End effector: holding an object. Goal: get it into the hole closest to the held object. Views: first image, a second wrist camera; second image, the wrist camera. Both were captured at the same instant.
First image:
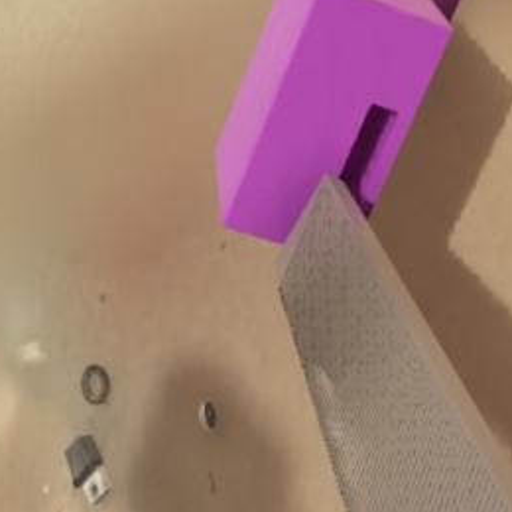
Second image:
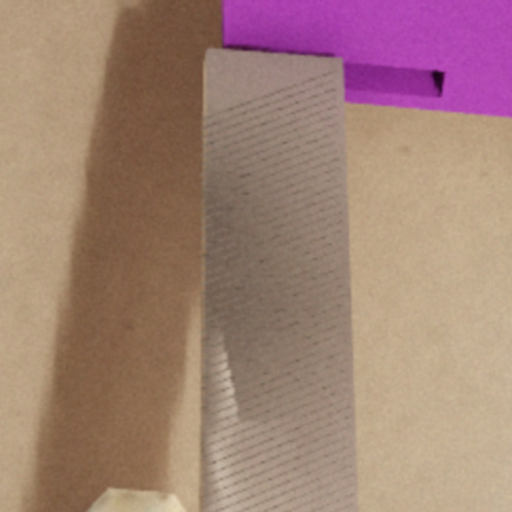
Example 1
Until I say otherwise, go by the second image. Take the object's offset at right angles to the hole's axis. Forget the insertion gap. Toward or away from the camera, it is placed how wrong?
Too much toward the camera
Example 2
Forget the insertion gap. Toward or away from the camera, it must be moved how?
Away from the camera
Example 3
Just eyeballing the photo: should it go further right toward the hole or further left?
It should go further right.
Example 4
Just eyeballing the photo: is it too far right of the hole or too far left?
It's too far left.
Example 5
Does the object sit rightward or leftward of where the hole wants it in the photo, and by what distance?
Leftward, 13.9 mm
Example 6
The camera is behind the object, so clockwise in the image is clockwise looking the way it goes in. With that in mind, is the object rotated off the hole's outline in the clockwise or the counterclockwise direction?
It's rotated off in the clockwise direction.
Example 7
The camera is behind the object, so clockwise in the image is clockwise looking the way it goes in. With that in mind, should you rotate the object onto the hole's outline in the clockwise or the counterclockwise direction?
Rotate it in the counterclockwise direction.
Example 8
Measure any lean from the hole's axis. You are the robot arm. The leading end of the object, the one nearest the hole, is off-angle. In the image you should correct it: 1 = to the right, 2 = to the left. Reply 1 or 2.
1
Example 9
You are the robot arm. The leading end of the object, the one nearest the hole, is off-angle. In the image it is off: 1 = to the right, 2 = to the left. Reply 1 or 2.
2
